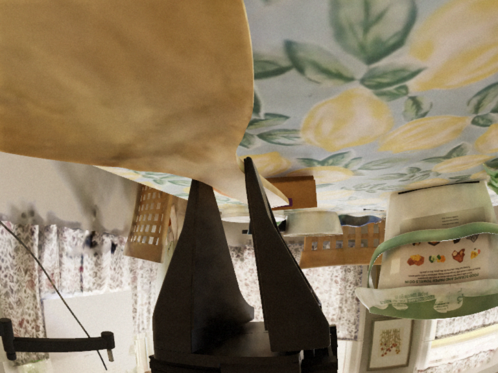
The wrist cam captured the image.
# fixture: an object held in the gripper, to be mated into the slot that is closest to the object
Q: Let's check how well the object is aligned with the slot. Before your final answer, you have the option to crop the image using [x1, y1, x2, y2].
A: [230, 160, 330, 260]
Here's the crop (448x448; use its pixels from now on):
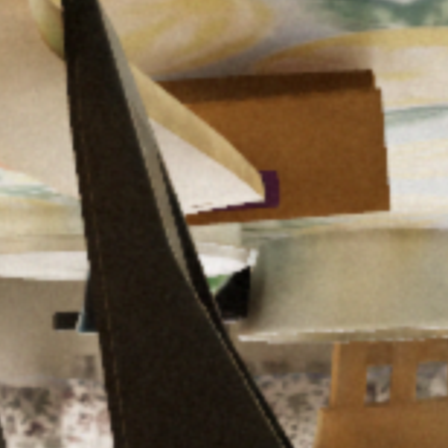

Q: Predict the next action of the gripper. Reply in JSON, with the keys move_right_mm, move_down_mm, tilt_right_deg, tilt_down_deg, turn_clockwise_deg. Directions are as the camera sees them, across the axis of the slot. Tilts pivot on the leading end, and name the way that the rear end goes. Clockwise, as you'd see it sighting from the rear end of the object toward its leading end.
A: {"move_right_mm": -1.6, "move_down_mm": -0.8, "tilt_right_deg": 4, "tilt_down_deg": 6, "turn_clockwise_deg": 7}

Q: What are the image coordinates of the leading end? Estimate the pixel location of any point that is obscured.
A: x=210, y=196

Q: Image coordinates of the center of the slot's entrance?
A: x=206, y=192

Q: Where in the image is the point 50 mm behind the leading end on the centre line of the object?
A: x=166, y=176

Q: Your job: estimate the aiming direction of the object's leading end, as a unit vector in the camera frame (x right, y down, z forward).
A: [0.27, 0.15, 0.95]

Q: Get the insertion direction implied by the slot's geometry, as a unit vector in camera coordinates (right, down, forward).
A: [0.21, 0.04, 0.98]

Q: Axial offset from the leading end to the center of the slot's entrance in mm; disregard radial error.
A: Can't tell exactly when looking along the axis: roughly 0 to 27 mm. A look from the side would help.

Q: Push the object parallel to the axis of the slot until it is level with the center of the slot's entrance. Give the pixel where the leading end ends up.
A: x=213, y=195
